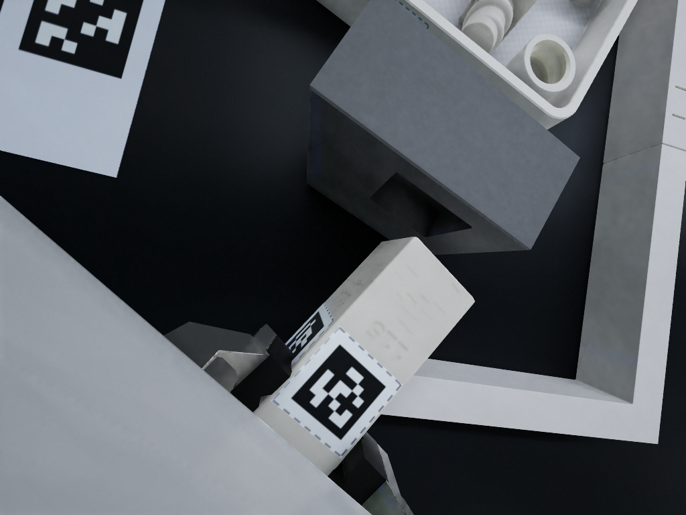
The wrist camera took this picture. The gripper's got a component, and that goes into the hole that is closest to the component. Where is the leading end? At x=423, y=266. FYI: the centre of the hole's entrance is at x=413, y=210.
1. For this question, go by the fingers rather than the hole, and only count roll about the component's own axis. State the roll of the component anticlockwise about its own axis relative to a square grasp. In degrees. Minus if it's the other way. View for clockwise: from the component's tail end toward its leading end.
-3
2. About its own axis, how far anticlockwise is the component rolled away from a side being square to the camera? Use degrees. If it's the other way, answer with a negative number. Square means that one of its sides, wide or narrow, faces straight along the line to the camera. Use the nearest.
-24
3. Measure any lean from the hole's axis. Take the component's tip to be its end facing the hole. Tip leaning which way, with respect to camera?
Away from the camera.
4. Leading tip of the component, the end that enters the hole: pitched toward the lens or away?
Away
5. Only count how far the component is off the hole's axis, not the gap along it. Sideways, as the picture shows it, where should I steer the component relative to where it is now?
Further left
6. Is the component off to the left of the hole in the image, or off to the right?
It's off to the right.
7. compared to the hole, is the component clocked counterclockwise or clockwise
clockwise
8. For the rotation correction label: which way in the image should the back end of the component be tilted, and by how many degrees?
Right, 11°
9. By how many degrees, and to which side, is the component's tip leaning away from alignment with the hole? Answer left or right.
11 degrees, right
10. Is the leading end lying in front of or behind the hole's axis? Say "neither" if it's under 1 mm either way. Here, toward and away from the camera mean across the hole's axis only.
behind
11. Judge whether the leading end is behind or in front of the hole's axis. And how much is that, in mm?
behind, 3.1 mm
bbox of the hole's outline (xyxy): [369, 171, 473, 237]
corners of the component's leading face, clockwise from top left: x=382, y=240, x=416, y=234, x=477, y=300, x=427, y=288
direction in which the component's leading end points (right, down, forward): [0.69, -0.72, 0.12]
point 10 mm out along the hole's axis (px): x=400, y=232
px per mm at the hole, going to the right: 2.6
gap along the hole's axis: 16.5 mm
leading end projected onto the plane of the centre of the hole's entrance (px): x=444, y=230
